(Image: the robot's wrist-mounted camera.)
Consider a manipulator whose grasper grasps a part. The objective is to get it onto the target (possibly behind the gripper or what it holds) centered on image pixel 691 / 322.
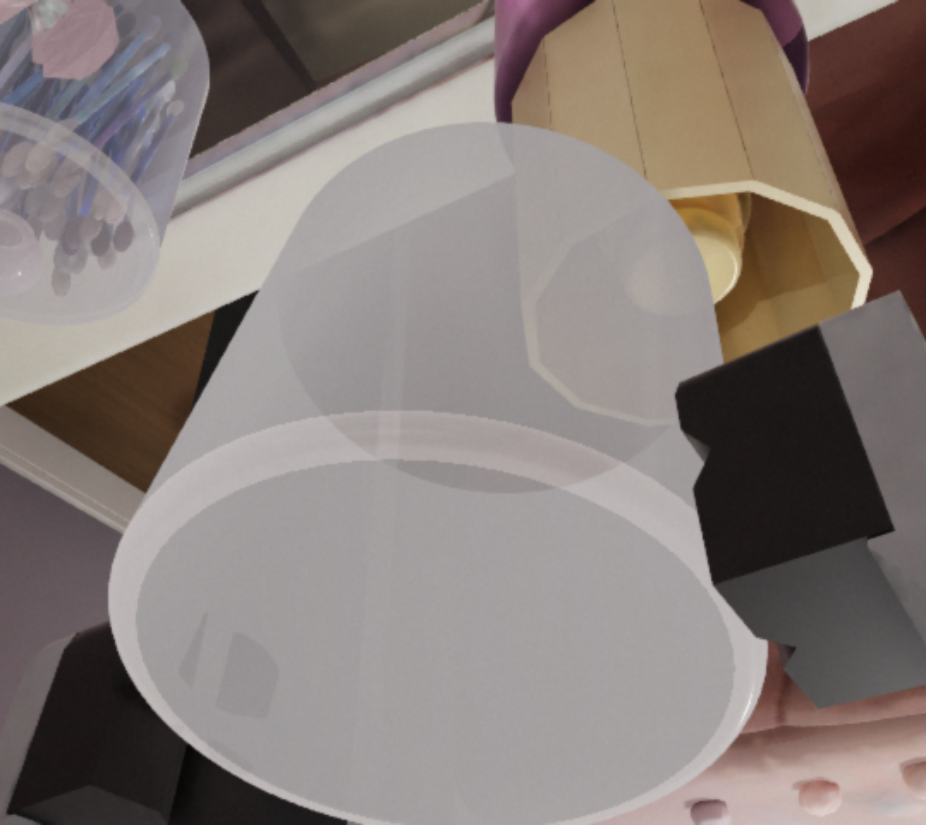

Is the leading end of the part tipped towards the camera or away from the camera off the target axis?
Away
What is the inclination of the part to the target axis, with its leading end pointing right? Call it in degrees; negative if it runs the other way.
3
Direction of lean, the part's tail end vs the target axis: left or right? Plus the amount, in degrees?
Left, 3 degrees
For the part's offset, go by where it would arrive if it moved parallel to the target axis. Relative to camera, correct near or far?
Far
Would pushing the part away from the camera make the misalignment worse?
No
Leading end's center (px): (493, 333)
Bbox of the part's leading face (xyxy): [278, 122, 713, 491]
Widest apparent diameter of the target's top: 351 px
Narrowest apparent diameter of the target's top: 235 px
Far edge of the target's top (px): (691, 425)
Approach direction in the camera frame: [-0.02, -0.79, 0.62]
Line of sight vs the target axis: 48 degrees
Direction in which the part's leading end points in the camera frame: [0.07, -0.62, 0.78]
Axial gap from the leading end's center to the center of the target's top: 8.2 mm
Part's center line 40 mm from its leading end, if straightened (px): (499, 676)
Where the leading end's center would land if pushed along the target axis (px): (492, 283)
